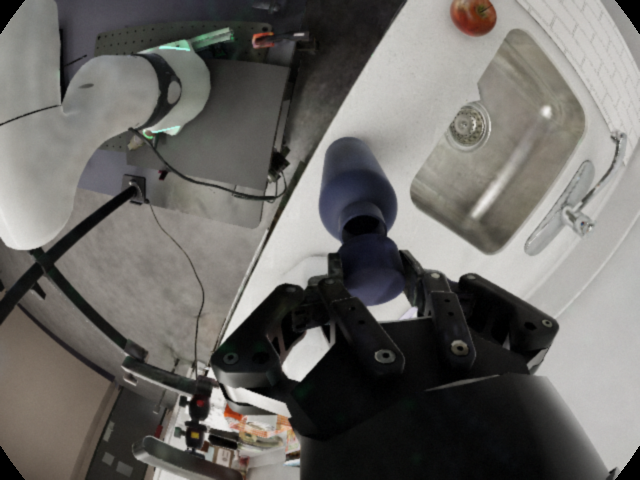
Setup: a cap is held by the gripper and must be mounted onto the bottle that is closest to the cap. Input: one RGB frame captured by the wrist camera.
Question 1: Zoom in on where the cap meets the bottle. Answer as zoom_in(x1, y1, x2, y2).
zoom_in(310, 190, 450, 330)
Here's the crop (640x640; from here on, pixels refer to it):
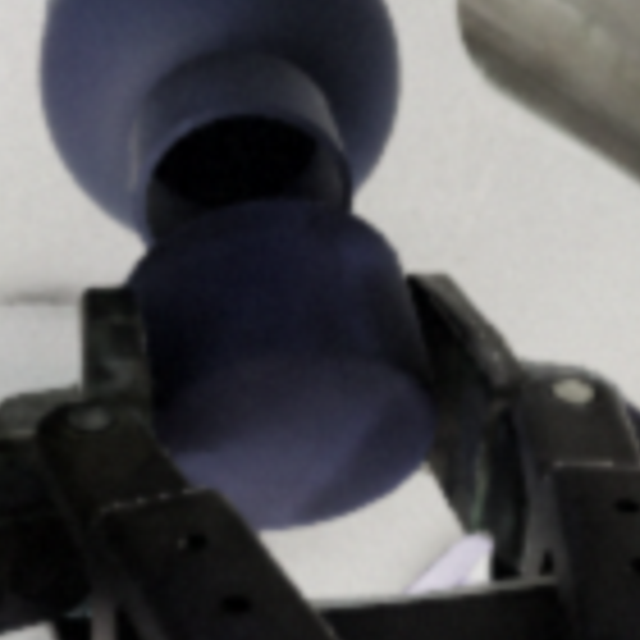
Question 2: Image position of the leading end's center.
[261, 300]
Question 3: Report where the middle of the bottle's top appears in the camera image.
[243, 203]
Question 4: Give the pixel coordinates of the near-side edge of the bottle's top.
[225, 104]
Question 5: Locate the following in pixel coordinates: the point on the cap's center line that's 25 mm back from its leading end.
[285, 440]
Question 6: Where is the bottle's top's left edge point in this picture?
[133, 223]
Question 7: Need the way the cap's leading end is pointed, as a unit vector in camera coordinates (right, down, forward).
[-0.02, -0.71, 0.71]
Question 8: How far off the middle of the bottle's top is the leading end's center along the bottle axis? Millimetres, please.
24.9 mm
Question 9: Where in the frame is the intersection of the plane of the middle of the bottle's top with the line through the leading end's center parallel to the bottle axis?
[245, 211]
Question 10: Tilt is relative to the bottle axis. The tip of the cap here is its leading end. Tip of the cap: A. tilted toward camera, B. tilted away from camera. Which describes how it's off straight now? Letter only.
A
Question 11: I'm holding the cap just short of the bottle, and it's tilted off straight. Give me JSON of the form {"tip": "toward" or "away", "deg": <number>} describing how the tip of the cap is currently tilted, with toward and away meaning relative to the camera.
{"tip": "toward", "deg": 13}
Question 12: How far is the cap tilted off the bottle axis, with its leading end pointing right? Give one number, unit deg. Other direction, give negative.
0
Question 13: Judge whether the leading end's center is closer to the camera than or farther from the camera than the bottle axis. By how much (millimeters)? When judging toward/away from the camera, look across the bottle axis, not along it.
Farther, 1.6 mm
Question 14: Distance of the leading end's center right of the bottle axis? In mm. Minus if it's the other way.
+0.1
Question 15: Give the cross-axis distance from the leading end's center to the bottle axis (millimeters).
1.6 mm
